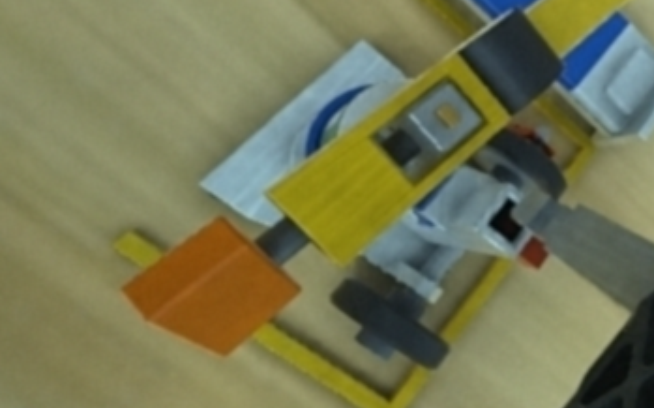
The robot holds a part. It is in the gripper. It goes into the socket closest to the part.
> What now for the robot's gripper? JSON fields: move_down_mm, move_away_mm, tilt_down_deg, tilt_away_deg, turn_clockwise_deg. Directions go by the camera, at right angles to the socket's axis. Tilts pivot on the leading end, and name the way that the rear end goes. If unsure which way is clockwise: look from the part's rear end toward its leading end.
{"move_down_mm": 3.6, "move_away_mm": 0.1, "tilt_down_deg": -13, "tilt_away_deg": -2, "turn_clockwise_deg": 0}
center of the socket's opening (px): (511, 220)
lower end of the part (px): (528, 207)
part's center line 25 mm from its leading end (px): (568, 233)
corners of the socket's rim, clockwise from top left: (509, 194), (536, 215), (513, 247), (485, 225)
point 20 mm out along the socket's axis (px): (539, 222)
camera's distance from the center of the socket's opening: 18.1 cm
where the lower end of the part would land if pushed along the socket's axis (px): (512, 207)
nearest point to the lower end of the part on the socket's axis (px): (526, 221)
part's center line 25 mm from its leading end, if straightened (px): (568, 208)
